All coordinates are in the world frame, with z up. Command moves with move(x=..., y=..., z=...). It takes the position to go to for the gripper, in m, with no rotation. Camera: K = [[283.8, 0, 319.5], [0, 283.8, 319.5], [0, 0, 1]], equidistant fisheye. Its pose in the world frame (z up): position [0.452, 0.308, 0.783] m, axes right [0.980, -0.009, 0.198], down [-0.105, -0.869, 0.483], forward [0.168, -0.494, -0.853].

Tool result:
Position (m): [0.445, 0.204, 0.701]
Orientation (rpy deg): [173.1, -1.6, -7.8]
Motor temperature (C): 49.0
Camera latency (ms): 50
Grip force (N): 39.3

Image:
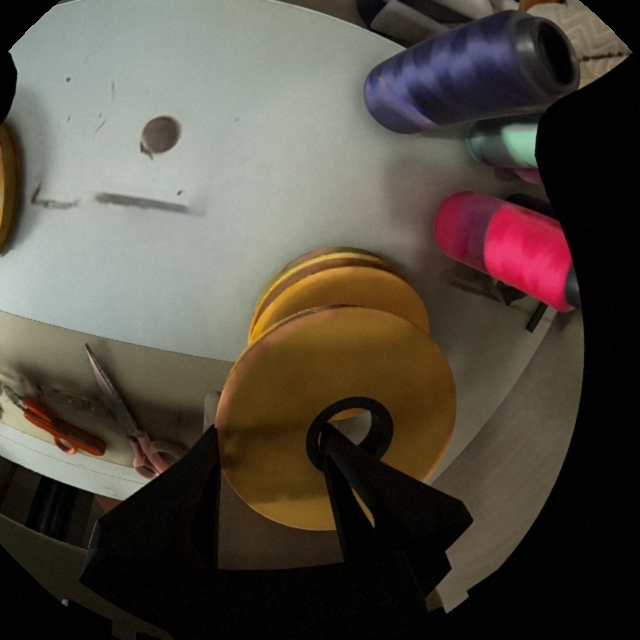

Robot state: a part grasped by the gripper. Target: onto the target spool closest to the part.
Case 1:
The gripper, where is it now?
[0.445, 0.204, 0.701]

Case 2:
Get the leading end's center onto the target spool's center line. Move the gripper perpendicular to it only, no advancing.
move(x=0.460, y=0.208, z=0.701)

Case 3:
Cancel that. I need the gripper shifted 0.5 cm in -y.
move(x=0.445, y=0.199, z=0.701)
